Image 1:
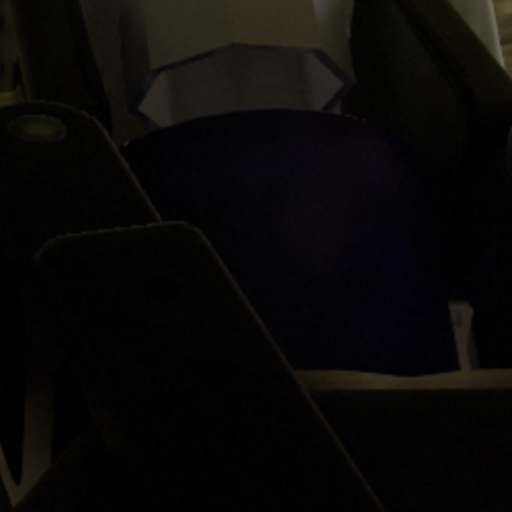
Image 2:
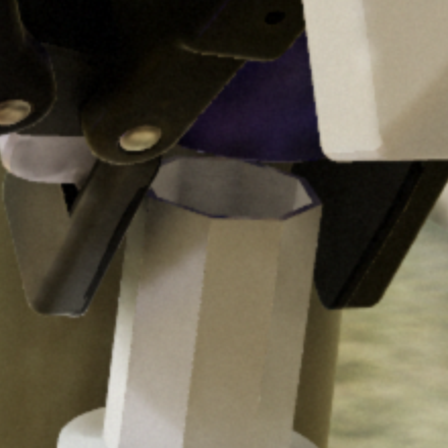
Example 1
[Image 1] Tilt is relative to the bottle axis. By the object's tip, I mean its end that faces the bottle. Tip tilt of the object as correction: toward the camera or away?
As correction, the tip should be tilted 5° toward the camera.

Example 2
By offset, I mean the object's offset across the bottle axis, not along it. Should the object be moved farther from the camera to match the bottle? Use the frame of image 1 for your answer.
No

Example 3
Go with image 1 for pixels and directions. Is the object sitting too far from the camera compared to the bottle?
Yes

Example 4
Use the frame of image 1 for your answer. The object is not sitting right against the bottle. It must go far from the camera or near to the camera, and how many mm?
Near to the camera, by 2.0 mm.
